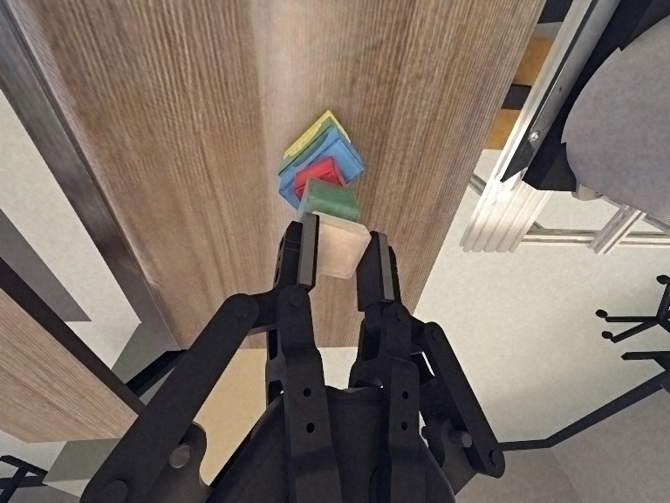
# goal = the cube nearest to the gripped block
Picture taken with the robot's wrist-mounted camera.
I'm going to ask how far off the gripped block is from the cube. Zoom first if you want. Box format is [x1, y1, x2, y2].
[260, 190, 370, 300]
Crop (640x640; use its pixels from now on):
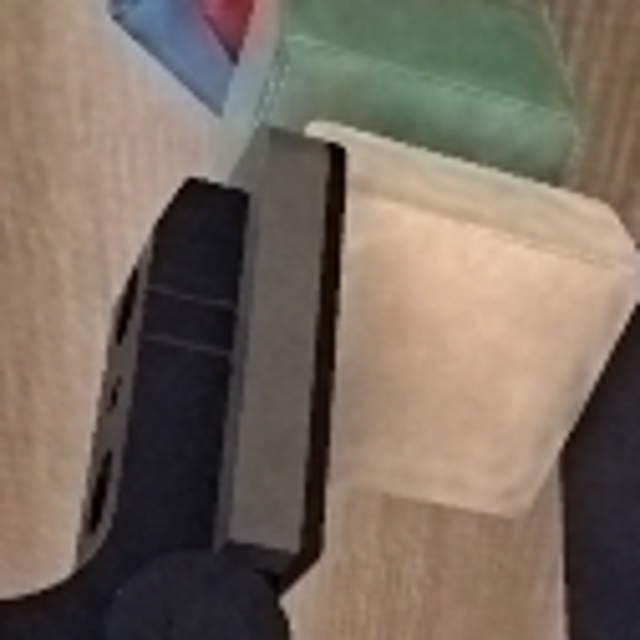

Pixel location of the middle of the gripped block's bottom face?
(407, 287)

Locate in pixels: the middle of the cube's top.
(390, 211)

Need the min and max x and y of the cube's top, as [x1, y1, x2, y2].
[197, 34, 594, 360]

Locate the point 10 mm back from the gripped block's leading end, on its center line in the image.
(426, 342)

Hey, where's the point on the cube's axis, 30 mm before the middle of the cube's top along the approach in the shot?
(409, 413)

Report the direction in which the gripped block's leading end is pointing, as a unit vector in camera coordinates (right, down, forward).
[-0.19, -0.54, 0.82]

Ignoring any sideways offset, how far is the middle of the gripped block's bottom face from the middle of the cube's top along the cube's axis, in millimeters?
5 mm

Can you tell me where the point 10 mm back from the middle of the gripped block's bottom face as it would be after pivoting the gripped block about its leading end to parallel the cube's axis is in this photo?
(414, 351)

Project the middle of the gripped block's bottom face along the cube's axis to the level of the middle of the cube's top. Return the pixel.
(404, 257)

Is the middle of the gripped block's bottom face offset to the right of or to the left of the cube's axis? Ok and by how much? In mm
1 mm right

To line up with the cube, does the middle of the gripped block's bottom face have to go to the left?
yes

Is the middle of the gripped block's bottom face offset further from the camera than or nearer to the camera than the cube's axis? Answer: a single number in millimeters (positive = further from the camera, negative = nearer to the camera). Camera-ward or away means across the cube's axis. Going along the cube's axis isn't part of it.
+6

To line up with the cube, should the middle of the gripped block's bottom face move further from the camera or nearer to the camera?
nearer

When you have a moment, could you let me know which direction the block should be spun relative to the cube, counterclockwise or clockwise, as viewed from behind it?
Counterclockwise

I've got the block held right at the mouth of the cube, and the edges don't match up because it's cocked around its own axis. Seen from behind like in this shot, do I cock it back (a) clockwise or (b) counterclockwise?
b
